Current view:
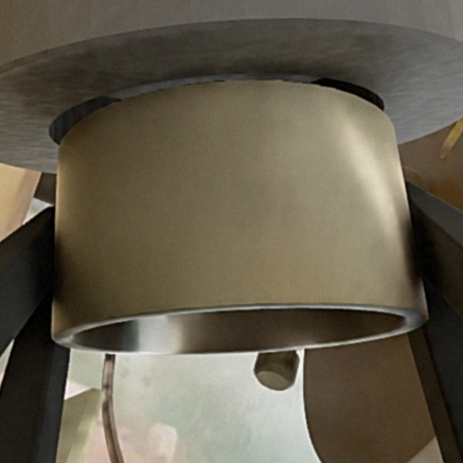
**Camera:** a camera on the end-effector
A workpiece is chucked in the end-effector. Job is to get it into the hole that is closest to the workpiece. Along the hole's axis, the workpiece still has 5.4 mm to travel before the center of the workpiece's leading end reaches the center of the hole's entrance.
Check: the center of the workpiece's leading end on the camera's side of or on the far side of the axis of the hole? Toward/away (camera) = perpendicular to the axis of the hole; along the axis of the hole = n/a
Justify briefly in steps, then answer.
Leading end at (224, 153), hole at (215, 128)
Gap along the axis ≈ 5.4 mm
Pushed straight in, it lands at (222, 123)
Its miss has a component of 5.2 px towards the camera
Scale that way ≈ 1.46 px/mm
Offset = 5.2 / 1.46 = 3.6 mm
Final answer: Camera's side
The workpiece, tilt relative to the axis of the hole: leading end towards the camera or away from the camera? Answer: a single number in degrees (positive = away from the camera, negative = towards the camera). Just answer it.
9
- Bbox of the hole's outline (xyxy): [48, 73, 383, 163]
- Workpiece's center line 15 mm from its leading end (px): (230, 241)
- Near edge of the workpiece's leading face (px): (220, 78)
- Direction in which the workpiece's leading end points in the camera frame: [-0.04, -0.91, 0.42]
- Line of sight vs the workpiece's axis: 69°
